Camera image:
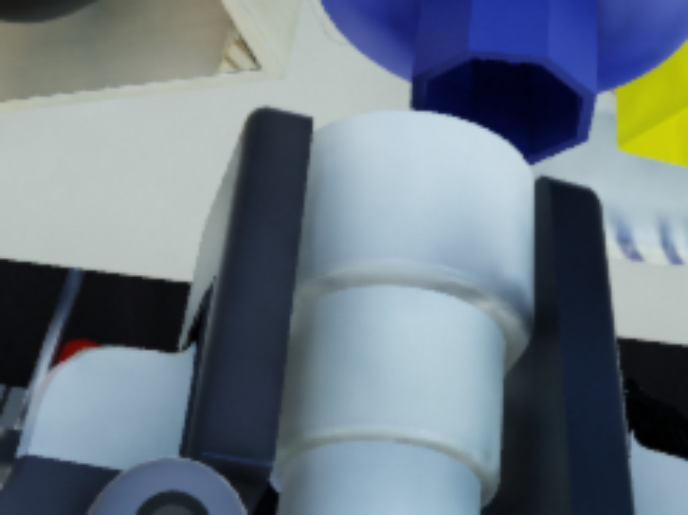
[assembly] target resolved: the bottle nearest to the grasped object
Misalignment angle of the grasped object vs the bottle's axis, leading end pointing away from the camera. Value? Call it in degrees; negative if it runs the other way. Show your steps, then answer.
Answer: If it were straight, the grasped object would be seen about 57° from end-on
It's seen about 57° from end-on
Its rear end leans 57 - 57 = 0°
So: 0
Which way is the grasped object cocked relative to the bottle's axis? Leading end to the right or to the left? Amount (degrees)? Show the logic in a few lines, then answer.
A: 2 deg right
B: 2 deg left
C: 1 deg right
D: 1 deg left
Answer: Leading end at (409, 184)
30 mm back along its center line: (385, 473)
If it were straight, that would be at (372, 473)
The difference has a component of 12.9 px to the right
At about 11.07 px/mm, that's 12.9 / 11.07 = 1.2 mm
Its rear end leans asin(1.2 / 30) = 2° that way, so its leading end points to the left
So: B
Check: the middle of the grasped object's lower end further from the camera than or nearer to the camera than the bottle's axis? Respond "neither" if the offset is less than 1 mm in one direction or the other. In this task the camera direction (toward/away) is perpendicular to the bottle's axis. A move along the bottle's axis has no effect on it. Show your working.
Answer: Leading end at (409, 184), bottle at (501, 111)
Gap along the axis ≈ 9.6 mm
Pushed straight on, it lands at (418, 111)
Its miss has a component of 9.1 px further from the camera
Scale that way ≈ 5.28 px/mm
Offset = 9.1 / 5.28 = 1.7 mm
So: Further
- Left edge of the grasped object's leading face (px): (282, 175)
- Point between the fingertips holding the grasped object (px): (403, 206)
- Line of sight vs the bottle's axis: 54 deg
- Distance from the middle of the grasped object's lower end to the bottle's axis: 9.6 mm
